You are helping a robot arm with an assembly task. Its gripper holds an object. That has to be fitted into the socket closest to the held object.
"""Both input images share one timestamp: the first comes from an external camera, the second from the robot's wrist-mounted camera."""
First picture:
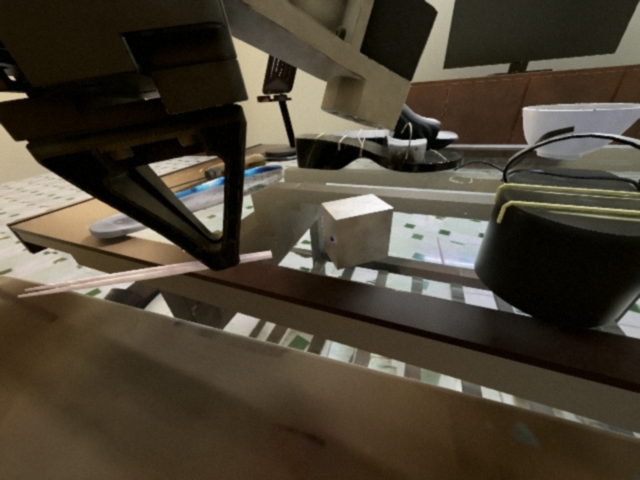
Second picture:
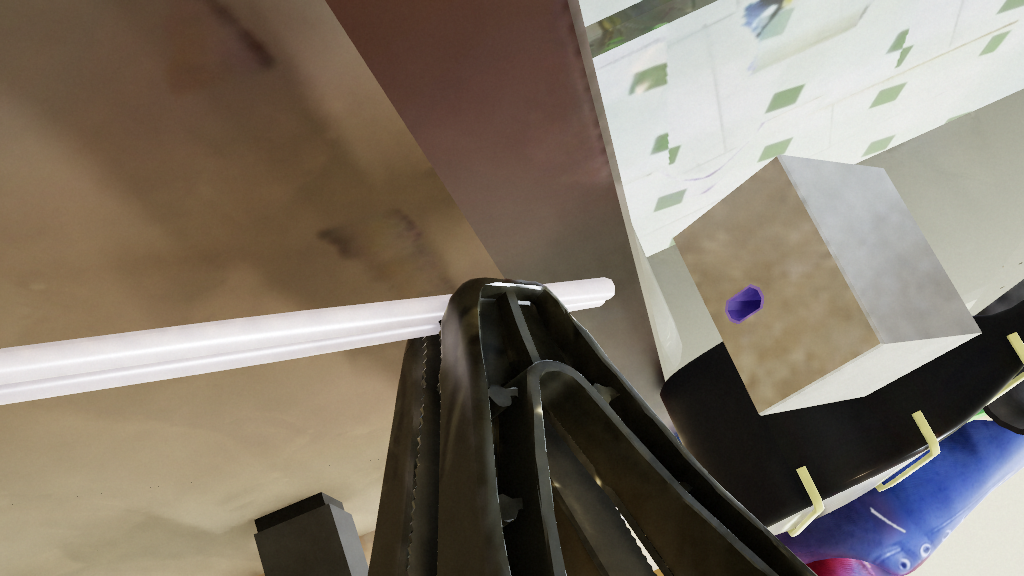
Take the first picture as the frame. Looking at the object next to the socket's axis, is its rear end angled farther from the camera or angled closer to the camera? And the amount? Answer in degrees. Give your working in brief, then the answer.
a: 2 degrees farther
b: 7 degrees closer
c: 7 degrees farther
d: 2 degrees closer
If it were straight, the object would be seen about 88° from end-on
It's seen about 86° from end-on
Its rear end leans 88 - 86 = 2° closer to the camera, so its leading end points farther from the camera
Answer: d

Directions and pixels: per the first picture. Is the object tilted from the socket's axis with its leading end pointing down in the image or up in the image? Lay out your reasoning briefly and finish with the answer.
Leading end at (271, 254)
50 mm back along its center line: (176, 269)
If it were straight, that would be at (178, 275)
The difference has a component of 6.3 px up in the image
At about 1.88 px/mm, that's 6.3 / 1.88 = 3.4 mm
Its rear end leans asin(3.4 / 50) = 4° that way, so its leading end points down in the image
Answer: Down

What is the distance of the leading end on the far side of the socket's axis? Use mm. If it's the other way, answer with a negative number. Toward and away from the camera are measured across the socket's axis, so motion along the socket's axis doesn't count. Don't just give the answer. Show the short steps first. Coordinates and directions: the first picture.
The first picture: leading end at (271, 254), socket at (332, 240)
The second picture: leading end at (602, 291), socket at (744, 304)
Let g be the gap along the axis, d the offset away from the first picture's camera, and s the offset downward in the first picture
s ≈ -0.1 mm
In the first picture it looks 36.7 mm out along the axis: 0.96 g + 0.29 d = 36.7
In the second picture it looks -2.8 mm across the axis (down is positive): -0.87 d - 0.48 s = -2.8
Solving: g = 37.2 mm, d = 3.3 mm
Answer: 3.3
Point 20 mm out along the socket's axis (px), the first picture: (300, 247)
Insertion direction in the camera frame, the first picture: [0.95, -0.21, 0.24]
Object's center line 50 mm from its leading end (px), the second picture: (304, 333)
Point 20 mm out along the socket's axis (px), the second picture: (670, 307)
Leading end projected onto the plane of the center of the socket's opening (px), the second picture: (751, 287)
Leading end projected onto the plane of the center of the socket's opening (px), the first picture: (331, 240)

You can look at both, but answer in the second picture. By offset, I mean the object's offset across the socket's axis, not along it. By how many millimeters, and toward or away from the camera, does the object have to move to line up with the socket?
1.6 mm away from the camera.

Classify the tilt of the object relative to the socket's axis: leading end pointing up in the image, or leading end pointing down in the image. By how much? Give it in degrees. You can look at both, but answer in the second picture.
Up, 4 degrees

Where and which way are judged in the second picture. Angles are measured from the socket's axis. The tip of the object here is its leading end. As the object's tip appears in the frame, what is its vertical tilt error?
Tip tilted up
